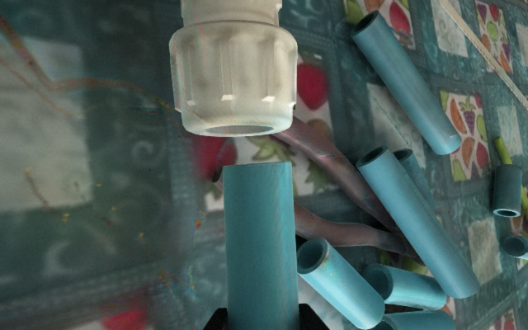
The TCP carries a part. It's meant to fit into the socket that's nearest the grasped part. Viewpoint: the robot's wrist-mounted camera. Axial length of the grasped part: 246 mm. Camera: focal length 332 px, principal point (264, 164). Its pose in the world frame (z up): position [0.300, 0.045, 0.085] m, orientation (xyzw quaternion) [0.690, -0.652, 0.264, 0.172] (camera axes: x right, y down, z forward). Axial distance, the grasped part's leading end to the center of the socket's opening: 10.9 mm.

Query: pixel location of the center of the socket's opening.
(238, 130)
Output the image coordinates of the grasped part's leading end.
(256, 162)
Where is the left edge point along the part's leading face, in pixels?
(222, 163)
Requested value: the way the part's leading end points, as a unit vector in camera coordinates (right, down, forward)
[-0.04, -1.00, 0.05]
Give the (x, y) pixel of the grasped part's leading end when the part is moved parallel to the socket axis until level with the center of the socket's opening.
(255, 126)
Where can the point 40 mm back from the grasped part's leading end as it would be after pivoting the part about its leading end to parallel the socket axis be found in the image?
(262, 295)
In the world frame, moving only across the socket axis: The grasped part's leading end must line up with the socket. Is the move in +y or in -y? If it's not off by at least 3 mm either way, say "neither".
neither
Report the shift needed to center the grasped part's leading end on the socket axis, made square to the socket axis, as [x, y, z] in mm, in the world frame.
[0.4, 0.4, -8.9]
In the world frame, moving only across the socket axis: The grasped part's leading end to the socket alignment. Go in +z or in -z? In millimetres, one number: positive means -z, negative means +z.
9
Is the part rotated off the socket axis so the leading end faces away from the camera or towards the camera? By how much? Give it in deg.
Away, 1°
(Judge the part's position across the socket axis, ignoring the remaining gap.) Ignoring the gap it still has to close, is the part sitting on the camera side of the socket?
Yes
